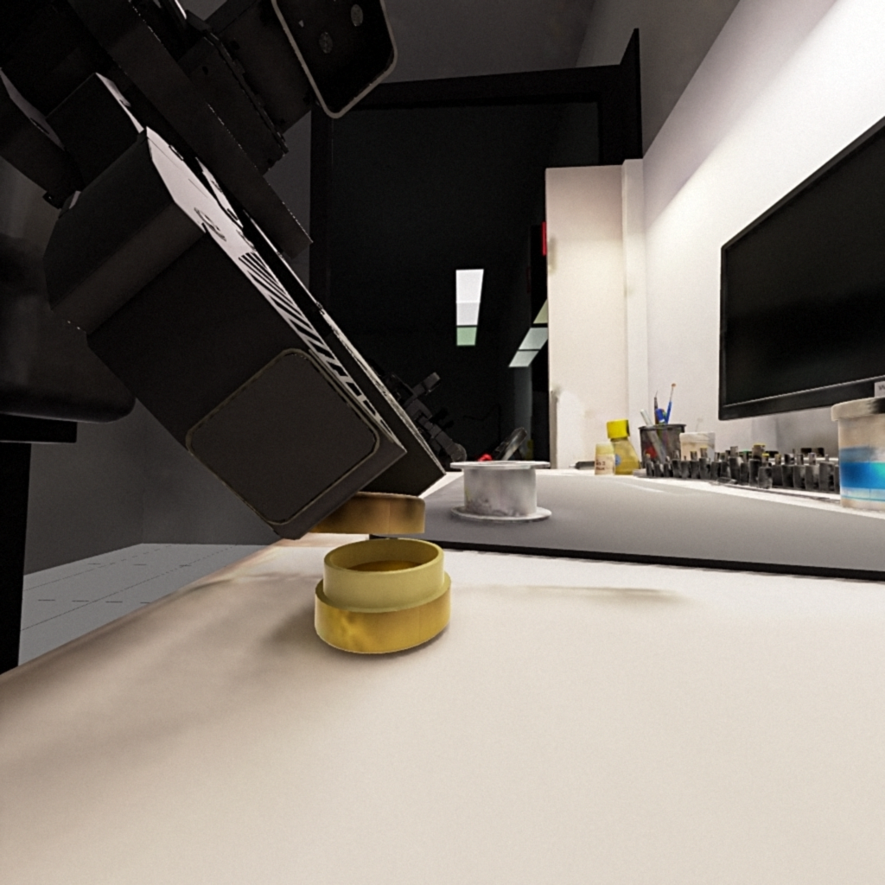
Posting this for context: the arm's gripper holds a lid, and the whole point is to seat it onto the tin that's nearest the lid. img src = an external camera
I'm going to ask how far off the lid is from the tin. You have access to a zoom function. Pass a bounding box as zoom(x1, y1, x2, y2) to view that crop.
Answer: zoom(270, 390, 560, 680)
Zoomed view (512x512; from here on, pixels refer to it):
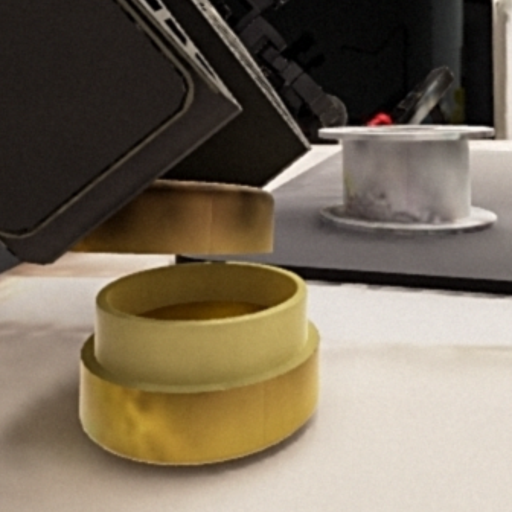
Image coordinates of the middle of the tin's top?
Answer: (204, 286)
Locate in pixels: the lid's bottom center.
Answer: (159, 248)
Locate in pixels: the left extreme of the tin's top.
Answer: (95, 293)
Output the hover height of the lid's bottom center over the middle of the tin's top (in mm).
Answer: 4.7 mm
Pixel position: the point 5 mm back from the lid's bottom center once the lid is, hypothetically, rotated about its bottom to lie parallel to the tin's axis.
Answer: (159, 210)
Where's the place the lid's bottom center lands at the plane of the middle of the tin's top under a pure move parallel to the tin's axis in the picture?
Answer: (159, 285)
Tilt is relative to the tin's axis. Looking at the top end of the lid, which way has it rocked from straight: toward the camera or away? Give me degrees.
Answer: Away from the camera, 10.4°
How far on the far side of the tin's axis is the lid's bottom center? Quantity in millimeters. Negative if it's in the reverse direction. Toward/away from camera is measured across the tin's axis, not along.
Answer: 2.0
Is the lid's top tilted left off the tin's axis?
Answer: No
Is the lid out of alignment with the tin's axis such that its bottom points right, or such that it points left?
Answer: Left
